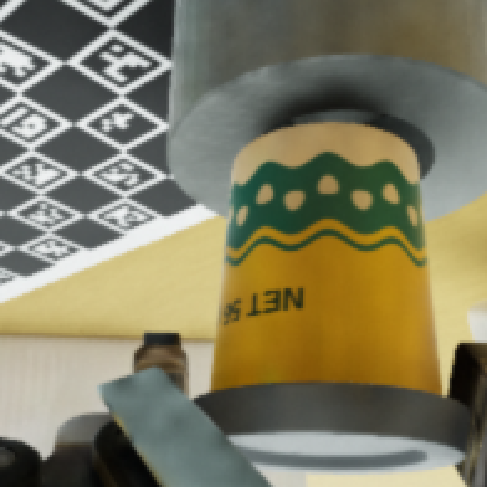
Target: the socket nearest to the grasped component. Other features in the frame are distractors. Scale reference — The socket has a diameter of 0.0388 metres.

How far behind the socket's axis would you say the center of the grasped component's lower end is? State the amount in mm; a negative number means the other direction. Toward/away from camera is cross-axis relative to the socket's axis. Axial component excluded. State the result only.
-9.5

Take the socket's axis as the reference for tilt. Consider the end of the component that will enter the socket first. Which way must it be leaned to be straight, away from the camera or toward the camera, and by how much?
Away from the camera, 4°

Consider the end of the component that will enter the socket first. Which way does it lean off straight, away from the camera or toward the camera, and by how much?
Toward the camera, 4°

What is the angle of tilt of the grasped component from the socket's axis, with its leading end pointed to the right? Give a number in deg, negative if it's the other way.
0

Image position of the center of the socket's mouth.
(337, 163)

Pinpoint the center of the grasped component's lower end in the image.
(323, 166)

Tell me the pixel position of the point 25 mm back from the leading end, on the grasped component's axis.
(323, 287)

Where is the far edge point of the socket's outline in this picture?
(337, 207)

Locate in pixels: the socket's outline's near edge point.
(337, 110)

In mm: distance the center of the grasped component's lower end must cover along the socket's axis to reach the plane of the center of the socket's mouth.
6.0 mm

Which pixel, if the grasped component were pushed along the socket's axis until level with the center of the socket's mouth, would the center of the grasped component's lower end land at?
(323, 139)
